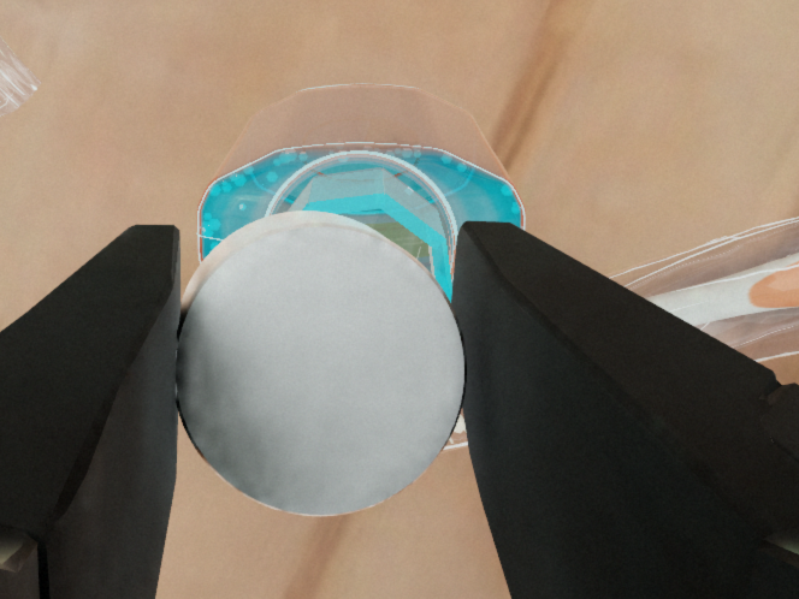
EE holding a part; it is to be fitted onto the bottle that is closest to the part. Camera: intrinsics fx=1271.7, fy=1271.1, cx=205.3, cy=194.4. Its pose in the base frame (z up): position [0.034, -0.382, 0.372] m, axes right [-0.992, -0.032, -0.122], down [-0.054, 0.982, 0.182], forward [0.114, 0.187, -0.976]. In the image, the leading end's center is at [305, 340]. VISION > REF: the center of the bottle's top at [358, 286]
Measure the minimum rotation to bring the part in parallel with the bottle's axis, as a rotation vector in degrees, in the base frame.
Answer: [-10, 5, 0]
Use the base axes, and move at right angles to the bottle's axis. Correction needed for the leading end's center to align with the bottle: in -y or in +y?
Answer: -y
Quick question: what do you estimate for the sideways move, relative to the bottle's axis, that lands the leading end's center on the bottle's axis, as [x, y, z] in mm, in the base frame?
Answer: [-4.5, -3.8, 0.0]
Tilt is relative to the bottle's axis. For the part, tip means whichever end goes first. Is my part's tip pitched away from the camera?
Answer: Yes.
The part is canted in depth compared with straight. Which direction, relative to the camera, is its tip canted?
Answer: Away from the camera
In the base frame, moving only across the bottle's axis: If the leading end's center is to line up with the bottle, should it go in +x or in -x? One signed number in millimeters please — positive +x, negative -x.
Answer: -4.5
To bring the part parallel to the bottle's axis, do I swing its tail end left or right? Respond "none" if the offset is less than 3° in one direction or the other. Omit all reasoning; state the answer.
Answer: Left
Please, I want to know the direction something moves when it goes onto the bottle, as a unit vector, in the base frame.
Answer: [0.00, 0.00, -1.00]
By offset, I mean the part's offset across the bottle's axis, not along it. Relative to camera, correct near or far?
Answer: Near
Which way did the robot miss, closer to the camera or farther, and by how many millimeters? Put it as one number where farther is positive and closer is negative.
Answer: +4.0 mm
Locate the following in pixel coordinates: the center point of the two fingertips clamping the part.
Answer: [308, 291]
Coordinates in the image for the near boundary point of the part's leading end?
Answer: [315, 210]
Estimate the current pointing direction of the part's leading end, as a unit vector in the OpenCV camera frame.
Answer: [0.02, -0.01, 1.00]
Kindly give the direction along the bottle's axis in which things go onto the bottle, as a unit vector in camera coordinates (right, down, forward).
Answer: [0.12, -0.18, 0.98]
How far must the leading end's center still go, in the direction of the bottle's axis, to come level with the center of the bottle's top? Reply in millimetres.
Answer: Hard to tell from nearly end-on: probably 0 to 10 mm. A side view would settle it.
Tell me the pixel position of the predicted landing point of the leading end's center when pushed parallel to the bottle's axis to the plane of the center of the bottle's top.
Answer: [308, 323]
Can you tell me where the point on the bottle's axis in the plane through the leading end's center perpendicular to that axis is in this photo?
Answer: [358, 302]
